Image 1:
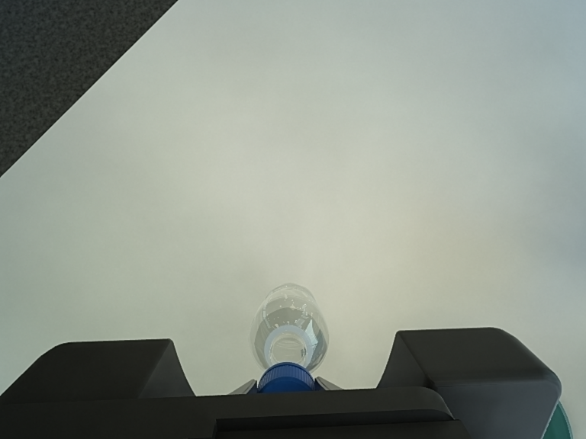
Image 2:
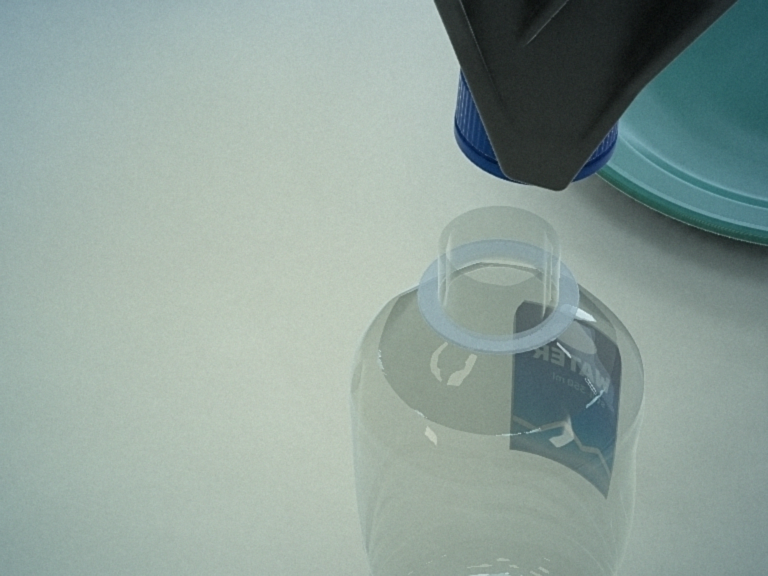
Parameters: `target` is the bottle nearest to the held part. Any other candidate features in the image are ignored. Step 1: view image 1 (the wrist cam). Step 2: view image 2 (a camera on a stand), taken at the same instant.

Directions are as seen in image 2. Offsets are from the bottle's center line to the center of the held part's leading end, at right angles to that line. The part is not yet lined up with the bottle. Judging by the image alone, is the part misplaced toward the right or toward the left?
Toward the right
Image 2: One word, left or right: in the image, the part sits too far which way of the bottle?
right
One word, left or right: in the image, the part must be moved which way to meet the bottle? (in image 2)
left
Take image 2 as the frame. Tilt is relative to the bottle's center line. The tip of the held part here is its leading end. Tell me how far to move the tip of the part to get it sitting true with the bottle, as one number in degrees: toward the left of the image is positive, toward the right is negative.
-4°
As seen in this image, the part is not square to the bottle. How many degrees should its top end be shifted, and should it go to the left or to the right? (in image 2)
4 degrees, to the left
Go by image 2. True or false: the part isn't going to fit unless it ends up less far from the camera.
True
